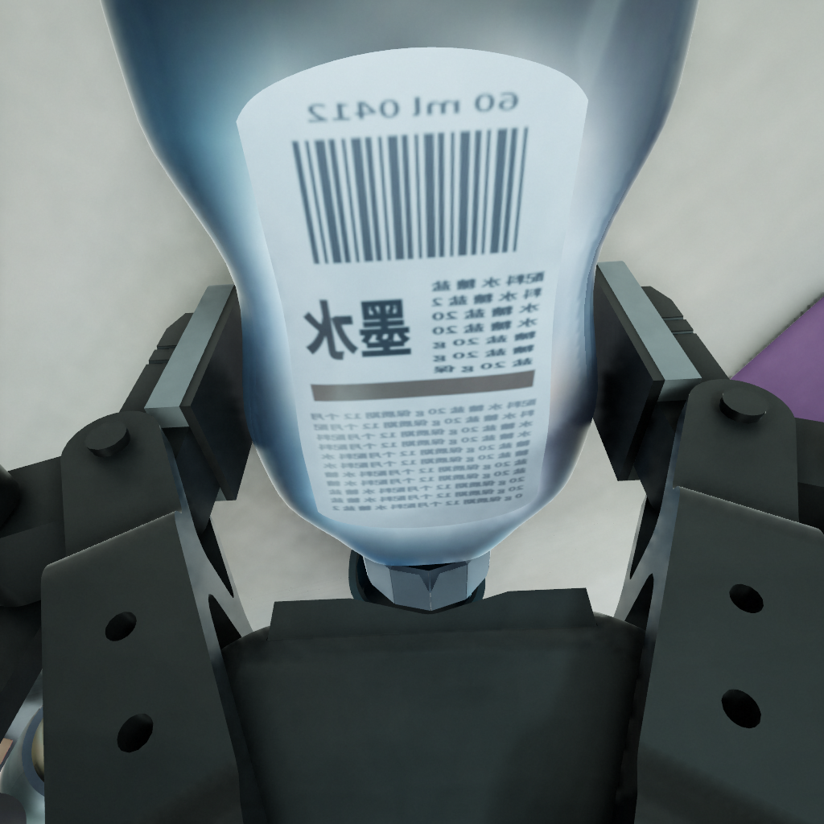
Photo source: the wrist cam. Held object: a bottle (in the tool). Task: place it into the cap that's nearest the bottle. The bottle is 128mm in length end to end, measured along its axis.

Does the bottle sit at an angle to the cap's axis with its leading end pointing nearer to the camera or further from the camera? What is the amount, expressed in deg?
Further, 6°
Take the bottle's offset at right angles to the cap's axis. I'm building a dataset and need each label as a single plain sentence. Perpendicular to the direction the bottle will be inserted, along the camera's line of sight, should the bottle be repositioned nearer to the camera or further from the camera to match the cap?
It should be repositioned further from the camera.
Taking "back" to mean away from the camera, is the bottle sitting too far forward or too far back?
too far forward
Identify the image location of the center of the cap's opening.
[417, 567]
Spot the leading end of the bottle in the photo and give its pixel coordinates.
[426, 548]
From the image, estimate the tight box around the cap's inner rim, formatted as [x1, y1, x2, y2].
[356, 522, 476, 621]
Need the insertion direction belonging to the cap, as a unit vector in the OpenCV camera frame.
[-0.06, 0.80, 0.60]
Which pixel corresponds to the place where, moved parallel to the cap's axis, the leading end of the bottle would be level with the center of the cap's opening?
[423, 576]
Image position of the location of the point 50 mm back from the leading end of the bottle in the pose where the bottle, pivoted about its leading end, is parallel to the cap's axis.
[444, 398]
